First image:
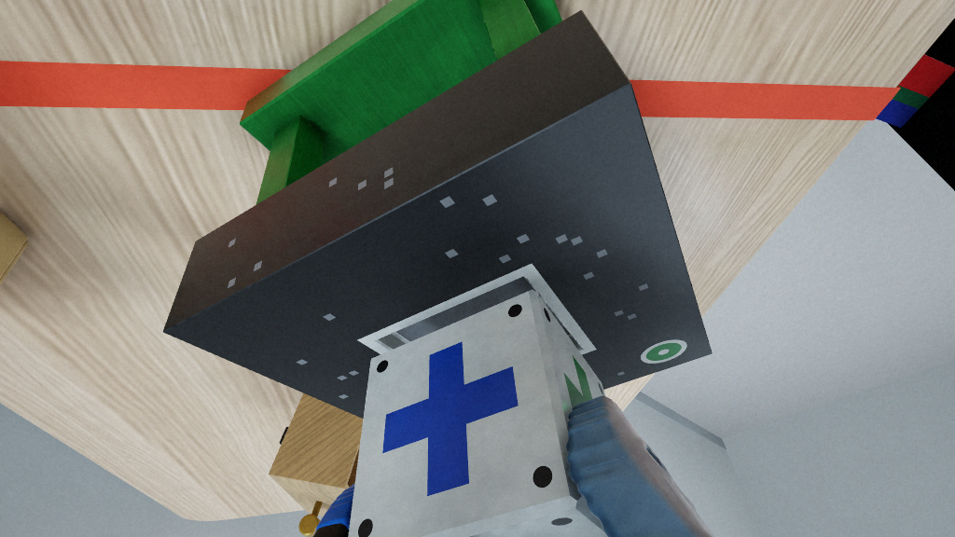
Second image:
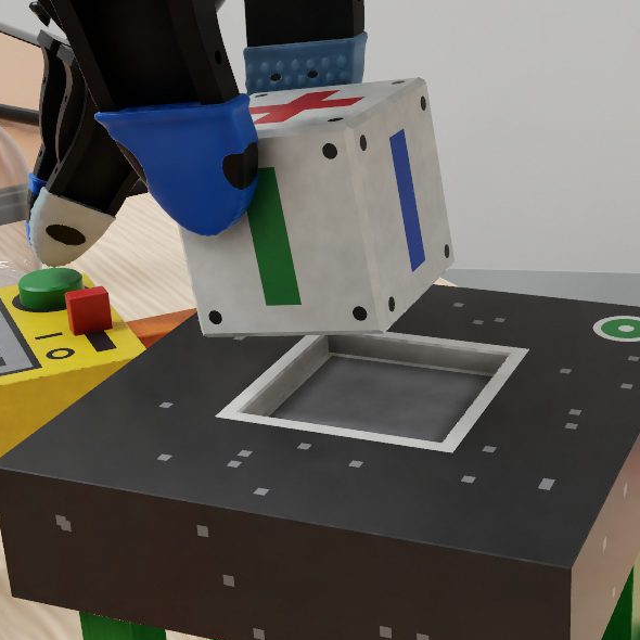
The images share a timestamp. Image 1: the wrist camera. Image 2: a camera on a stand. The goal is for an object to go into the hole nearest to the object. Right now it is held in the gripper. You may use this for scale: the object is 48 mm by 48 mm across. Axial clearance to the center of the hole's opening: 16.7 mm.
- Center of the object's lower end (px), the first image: [491, 369]
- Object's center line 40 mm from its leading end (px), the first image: [507, 526]
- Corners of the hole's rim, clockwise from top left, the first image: [376, 340], [524, 276], [582, 348], [459, 393]
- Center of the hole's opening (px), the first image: [486, 345]
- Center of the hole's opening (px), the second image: [379, 381]
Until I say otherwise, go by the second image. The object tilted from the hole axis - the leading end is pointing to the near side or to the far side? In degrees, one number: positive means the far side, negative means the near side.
-3.7
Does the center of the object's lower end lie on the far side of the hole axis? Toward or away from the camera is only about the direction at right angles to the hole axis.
Yes
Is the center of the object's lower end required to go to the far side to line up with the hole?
No
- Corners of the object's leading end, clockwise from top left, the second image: [200, 339], [288, 271], [457, 265], [386, 336]
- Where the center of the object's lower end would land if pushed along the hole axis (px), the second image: [336, 363]
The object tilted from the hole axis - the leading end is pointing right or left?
Right
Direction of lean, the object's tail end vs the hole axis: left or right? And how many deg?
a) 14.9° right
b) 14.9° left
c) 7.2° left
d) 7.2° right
c
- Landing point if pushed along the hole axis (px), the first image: [483, 319]
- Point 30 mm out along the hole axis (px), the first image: [501, 436]
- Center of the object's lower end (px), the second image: [333, 301]
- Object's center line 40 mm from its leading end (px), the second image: [302, 140]
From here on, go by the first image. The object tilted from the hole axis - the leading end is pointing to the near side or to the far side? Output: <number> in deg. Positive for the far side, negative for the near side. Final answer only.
7.6
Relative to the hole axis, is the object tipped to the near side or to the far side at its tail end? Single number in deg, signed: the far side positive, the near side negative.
-7.6
